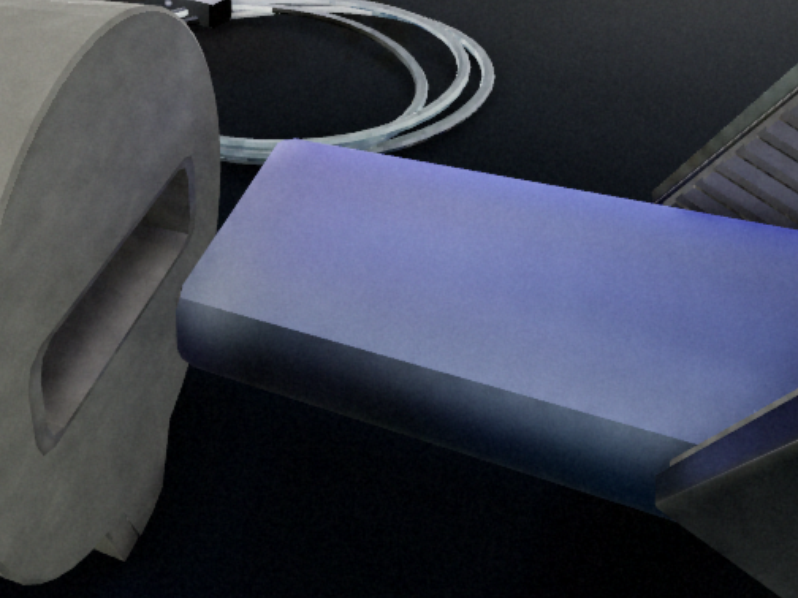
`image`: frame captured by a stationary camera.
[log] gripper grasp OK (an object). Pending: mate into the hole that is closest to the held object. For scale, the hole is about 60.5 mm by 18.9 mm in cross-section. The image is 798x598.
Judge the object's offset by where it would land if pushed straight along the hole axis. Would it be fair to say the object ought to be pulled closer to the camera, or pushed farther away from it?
pulled
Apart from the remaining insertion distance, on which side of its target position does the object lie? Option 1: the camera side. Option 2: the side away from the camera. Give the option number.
2
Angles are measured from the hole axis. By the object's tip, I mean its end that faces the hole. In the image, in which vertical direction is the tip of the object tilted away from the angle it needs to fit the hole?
Up
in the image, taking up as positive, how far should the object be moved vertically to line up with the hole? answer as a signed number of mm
-13.1 mm
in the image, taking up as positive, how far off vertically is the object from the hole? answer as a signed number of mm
+13.1 mm
